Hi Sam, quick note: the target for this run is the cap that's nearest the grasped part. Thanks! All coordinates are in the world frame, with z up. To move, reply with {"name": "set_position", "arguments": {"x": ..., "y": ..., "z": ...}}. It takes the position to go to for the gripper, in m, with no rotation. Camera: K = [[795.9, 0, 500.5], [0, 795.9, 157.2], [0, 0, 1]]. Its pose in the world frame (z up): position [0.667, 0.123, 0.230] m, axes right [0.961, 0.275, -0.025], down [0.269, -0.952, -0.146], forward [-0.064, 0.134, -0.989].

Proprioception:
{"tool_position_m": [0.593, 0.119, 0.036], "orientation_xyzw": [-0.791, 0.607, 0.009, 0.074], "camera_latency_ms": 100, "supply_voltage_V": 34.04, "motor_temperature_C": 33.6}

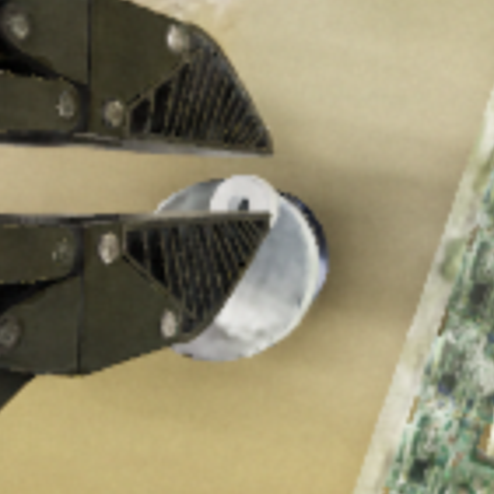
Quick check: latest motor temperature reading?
33.6 C
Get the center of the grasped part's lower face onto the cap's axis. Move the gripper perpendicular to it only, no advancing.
{"name": "set_position", "arguments": {"x": 0.588, "y": 0.102, "z": 0.036}}
